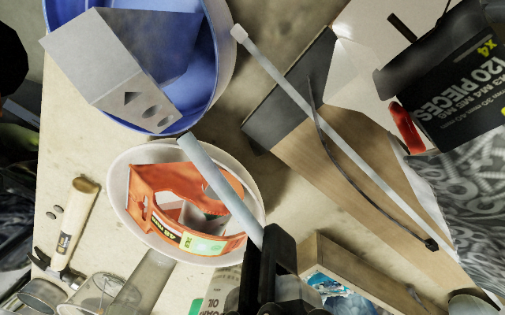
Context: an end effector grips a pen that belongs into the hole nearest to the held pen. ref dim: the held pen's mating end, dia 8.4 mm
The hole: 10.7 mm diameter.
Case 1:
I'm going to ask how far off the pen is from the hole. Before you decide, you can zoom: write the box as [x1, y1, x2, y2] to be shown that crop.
[120, 60, 250, 190]
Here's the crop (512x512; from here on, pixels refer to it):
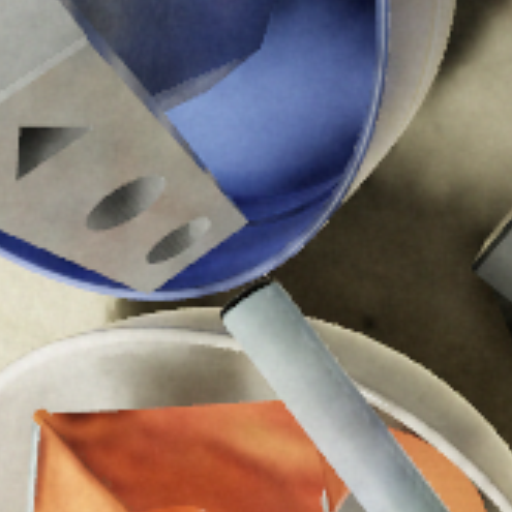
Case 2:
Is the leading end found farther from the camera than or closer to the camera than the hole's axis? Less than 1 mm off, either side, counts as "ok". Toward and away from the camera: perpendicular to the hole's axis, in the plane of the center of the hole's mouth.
farther
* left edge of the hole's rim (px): [87, 228]
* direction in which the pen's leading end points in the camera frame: [-0.58, -0.81, -0.11]
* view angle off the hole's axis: 69.4 deg
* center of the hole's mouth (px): [126, 203]
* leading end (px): [245, 294]
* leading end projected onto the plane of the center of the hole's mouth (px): [161, 187]
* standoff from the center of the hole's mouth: 16.6 mm
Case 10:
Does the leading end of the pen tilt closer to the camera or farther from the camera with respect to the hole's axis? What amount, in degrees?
3.7 deg closer
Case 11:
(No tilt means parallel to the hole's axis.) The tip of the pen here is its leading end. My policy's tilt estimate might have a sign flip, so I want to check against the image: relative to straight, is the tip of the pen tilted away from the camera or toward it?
The tip is tilted toward the camera.
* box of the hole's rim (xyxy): [85, 175, 165, 231]
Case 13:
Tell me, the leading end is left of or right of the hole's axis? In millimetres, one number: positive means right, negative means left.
+4.5
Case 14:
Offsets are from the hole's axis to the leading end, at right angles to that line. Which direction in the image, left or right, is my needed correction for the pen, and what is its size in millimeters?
Left, 4.5 mm
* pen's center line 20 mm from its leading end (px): [342, 423]
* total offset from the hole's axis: 4.9 mm
